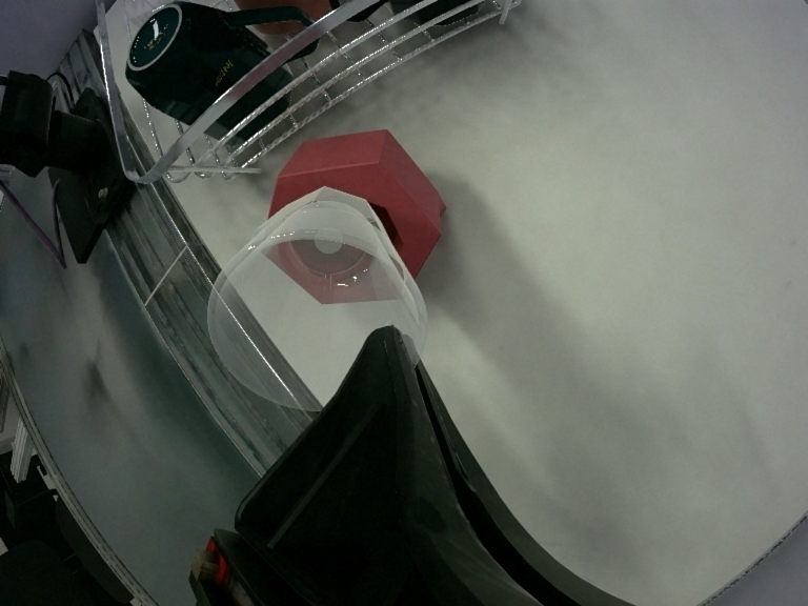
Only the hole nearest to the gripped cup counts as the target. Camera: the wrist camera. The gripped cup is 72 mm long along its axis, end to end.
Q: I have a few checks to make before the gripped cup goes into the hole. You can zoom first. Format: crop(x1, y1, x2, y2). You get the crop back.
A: crop(130, 80, 500, 450)
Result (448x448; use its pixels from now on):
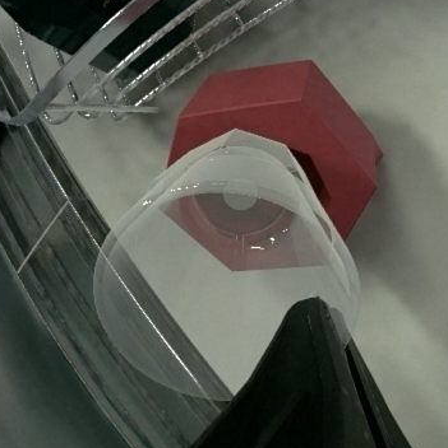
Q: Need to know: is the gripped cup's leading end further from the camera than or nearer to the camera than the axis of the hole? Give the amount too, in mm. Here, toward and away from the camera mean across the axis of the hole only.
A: 8.2 mm nearer
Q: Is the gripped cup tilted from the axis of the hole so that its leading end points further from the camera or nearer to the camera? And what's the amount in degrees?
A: 13.4° further
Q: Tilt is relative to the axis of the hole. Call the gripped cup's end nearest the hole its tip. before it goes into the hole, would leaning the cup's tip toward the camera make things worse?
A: no
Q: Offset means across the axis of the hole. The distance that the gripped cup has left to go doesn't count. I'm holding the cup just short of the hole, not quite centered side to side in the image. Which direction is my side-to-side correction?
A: Rightward.
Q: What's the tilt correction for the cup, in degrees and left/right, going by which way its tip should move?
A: 4.4° right
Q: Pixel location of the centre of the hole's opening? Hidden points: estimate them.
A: [260, 197]
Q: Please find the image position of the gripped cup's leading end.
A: [240, 191]
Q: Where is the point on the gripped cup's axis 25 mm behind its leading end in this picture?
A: [236, 221]
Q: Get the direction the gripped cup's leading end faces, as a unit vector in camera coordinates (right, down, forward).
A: [-0.11, -0.54, 0.83]
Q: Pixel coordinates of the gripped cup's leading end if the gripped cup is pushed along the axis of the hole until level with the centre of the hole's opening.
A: [246, 175]
